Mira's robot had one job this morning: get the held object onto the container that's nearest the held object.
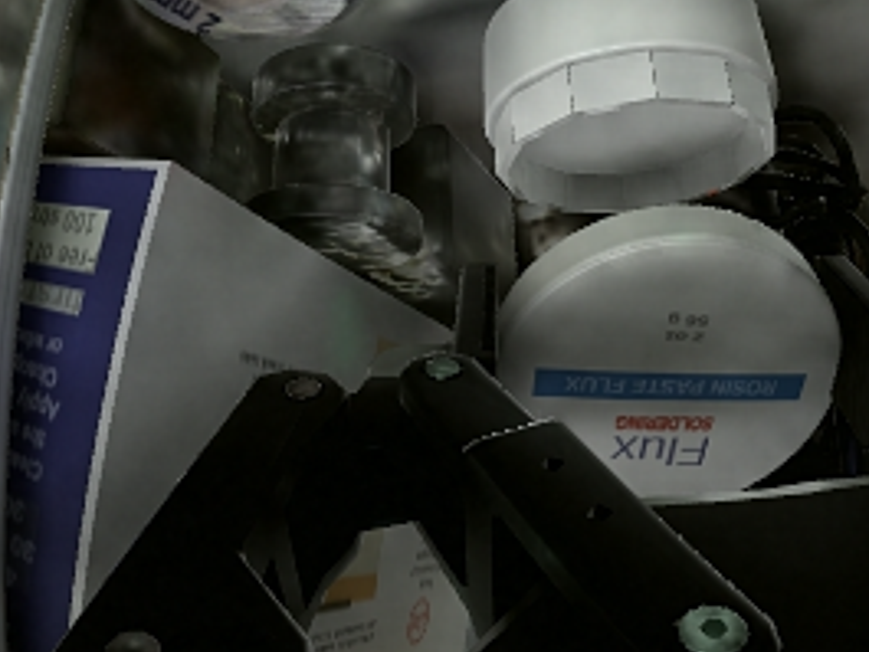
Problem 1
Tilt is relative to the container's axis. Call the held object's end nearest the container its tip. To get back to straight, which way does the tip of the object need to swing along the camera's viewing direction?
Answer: Toward the camera
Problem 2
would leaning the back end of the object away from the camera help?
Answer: yes
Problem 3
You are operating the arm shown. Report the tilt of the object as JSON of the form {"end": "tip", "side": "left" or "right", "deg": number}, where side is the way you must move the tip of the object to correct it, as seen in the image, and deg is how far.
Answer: {"end": "tip", "side": "right", "deg": 5}
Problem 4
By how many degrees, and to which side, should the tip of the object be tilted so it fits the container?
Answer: 5° to the right
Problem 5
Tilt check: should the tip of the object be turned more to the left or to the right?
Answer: right
